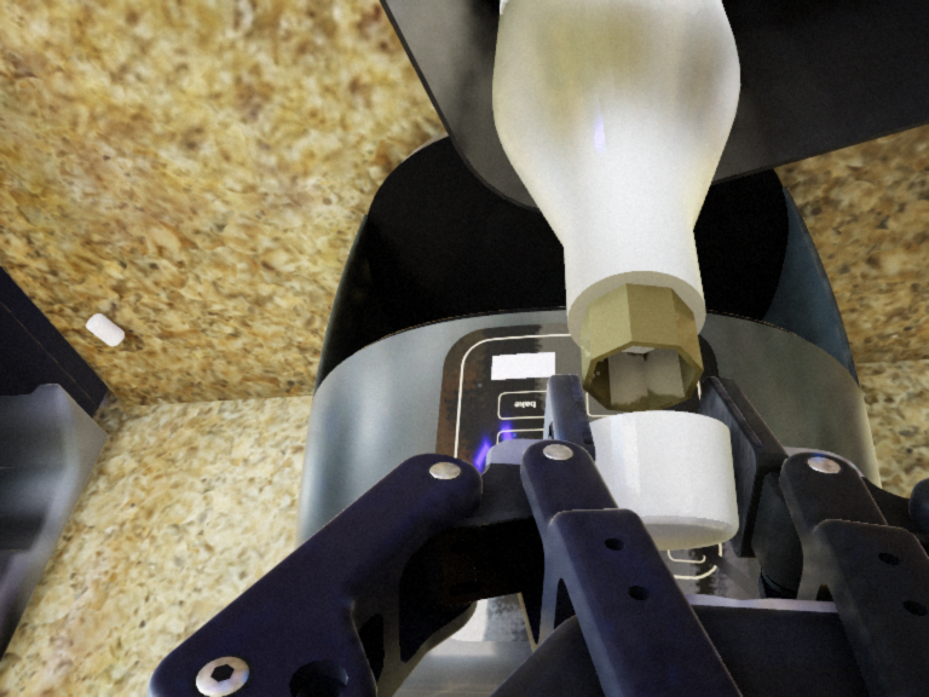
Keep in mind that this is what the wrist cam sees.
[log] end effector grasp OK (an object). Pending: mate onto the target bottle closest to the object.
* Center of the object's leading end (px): [649, 437]
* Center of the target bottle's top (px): [642, 379]
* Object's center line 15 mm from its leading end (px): [655, 511]
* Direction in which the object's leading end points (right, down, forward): [0.04, -0.90, 0.43]
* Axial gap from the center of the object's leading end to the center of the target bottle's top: 13.2 mm
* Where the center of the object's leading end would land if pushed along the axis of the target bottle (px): [644, 387]
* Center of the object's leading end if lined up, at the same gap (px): [647, 430]

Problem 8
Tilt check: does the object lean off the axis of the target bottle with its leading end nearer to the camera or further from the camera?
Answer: Nearer

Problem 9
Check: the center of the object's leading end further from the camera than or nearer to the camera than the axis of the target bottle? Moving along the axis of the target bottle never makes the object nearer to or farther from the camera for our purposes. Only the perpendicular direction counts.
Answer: Further

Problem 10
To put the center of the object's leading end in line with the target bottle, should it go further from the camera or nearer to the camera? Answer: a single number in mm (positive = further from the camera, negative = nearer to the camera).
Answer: -2.7

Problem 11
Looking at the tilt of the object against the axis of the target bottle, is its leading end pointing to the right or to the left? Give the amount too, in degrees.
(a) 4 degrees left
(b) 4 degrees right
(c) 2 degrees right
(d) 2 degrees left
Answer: c

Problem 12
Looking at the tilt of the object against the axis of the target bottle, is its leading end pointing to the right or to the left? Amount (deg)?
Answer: Right, 2 degrees
